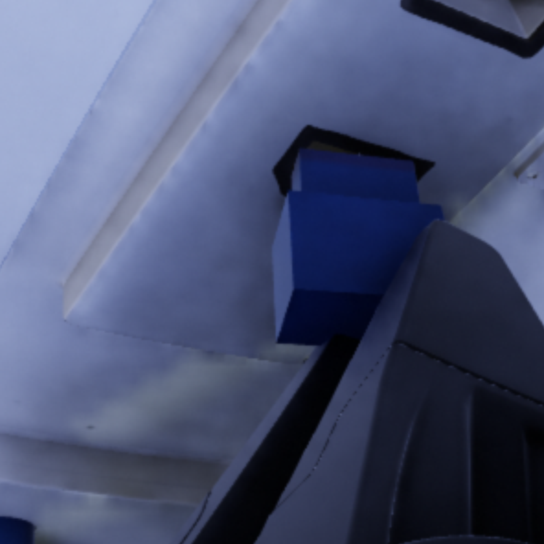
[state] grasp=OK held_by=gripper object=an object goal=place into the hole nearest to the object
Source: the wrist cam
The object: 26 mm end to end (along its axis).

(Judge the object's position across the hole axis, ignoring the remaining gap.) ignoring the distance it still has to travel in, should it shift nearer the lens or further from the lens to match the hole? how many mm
further from the lens, 6.1 mm
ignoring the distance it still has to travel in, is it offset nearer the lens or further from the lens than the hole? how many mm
nearer the lens, 6.1 mm
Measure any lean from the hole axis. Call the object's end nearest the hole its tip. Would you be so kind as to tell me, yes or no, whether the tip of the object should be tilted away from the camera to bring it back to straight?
No
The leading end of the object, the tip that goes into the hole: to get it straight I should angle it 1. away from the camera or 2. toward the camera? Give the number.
2
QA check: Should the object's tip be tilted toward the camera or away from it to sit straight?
The tip should be tilted 4° toward the camera.
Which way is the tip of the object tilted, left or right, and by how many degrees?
Right, 6 degrees
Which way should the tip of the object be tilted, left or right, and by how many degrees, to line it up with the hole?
Left, 6 degrees
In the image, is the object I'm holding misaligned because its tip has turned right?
Yes
